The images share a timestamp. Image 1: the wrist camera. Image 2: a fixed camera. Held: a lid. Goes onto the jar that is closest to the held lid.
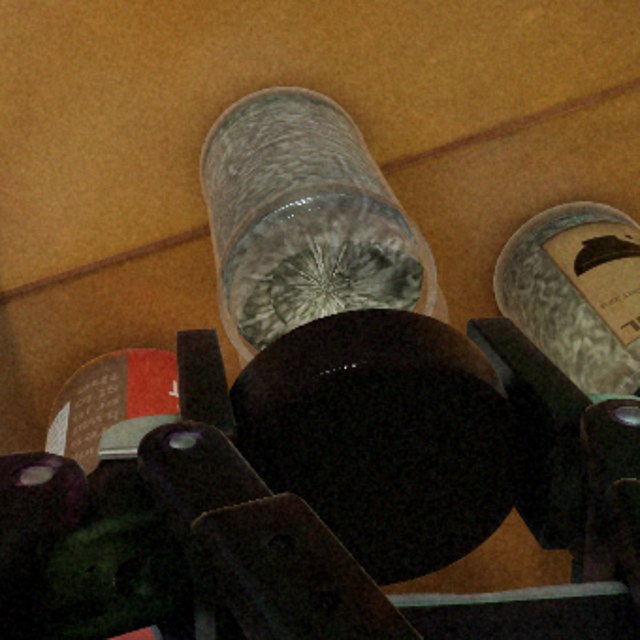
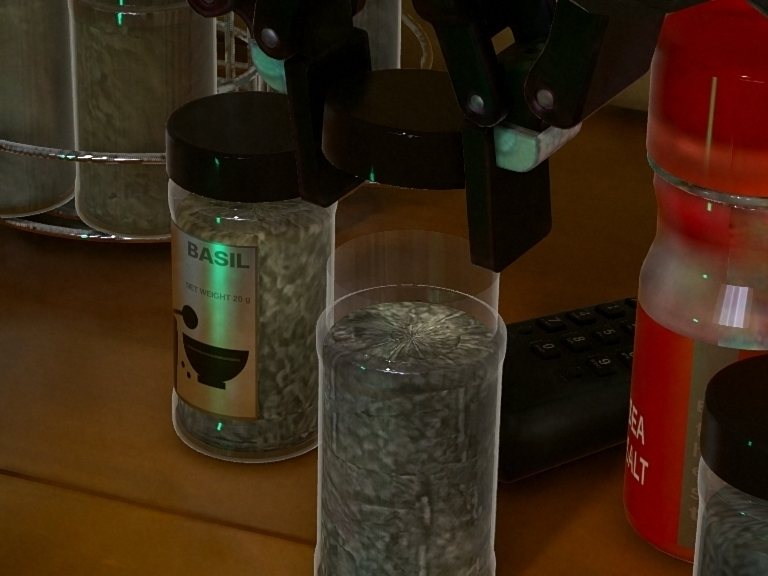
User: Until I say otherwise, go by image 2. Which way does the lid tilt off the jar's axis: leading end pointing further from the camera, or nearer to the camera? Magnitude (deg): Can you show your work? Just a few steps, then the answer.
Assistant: Leading end at (421, 154)
10 mm back along its center line: (425, 111)
If it were straight, that would be at (422, 112)
The difference has a component of 0.9 px further from the camera
At about 1.72 px/mm, that's 0.9 / 1.72 = 0.5 mm
Its tail end leans asin(0.5 / 10) = 3° that way, so its leading end points nearer to the camera
Answer: Nearer, 3 degrees
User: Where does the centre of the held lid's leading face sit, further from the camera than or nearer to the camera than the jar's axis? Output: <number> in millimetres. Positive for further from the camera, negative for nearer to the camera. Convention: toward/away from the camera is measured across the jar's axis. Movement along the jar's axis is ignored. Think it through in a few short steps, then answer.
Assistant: Image 2: leading end at (421, 154), jar at (411, 323)
Image 1: leading end at (360, 425), jar at (329, 297)
Let g be the gap along the axis, d the offset away from image 2's camera, and s the offset to the right in image 2
s ≈ 1.2 mm
In image 2 it looks 37.7 mm out along the axis: 0.89 g + 0.45 d = 37.7
In image 1 it looks 20.5 mm out along the axis: 0.52 g + 0.81 d + 0.28 s = 20.5
Solving: g = 44.1 mm, d = -3.4 mm
Answer: -3.4
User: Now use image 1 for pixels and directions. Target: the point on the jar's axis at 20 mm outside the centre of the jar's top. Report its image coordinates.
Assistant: (348, 352)
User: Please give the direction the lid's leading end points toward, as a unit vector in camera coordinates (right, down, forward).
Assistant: [-0.05, -0.47, 0.88]
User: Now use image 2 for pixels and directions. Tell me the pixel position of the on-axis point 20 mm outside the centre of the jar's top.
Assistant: (413, 245)
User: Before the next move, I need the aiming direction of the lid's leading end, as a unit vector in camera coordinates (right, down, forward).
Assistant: [-0.07, 0.92, 0.39]
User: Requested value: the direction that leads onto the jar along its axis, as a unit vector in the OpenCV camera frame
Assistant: [-0.02, 0.90, 0.44]
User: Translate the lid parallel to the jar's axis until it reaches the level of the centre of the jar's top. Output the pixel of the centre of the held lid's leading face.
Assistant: (416, 329)
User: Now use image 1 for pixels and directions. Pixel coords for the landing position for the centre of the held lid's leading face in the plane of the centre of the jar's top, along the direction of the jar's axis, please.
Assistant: (314, 290)
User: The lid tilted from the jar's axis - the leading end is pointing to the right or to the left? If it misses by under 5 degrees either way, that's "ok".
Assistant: ok
